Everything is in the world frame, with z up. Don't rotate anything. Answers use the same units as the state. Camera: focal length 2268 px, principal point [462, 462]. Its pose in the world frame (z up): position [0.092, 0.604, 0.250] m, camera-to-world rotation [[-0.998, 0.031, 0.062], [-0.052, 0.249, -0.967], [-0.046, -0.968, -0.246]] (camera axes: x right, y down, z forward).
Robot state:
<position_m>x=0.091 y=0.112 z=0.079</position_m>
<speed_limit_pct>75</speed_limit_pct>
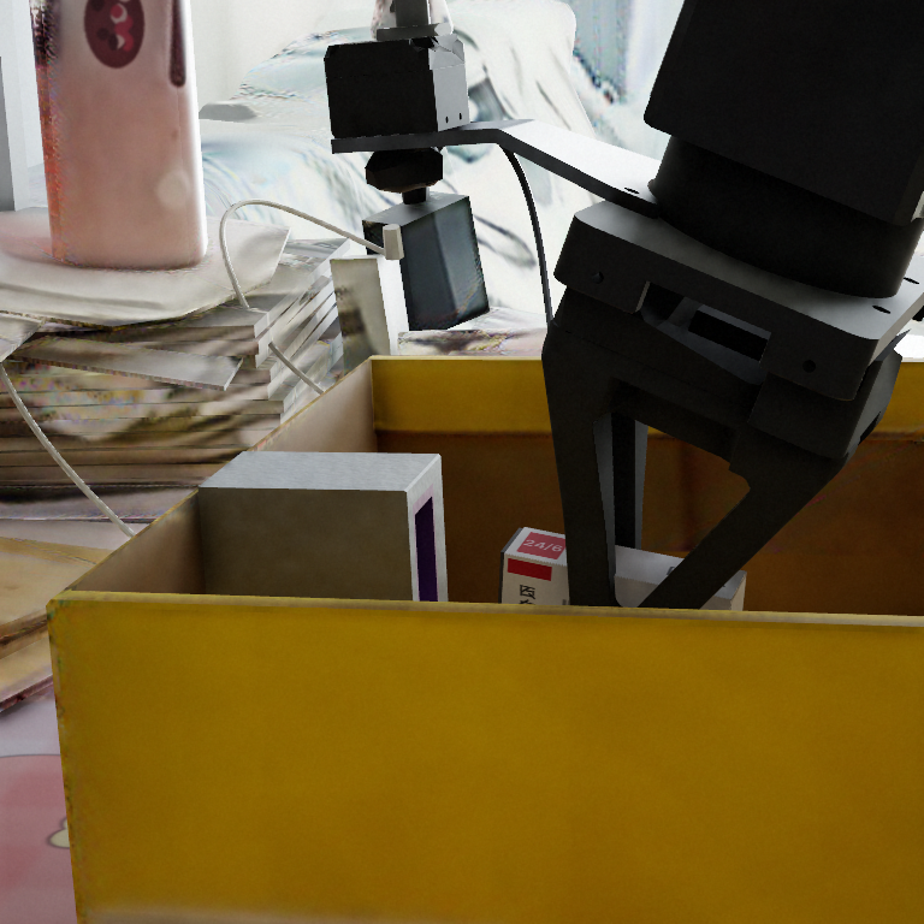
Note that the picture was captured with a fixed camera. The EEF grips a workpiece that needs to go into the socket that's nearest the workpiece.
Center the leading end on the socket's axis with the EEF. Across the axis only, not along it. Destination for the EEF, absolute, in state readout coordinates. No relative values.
x=0.090 y=0.105 z=0.083
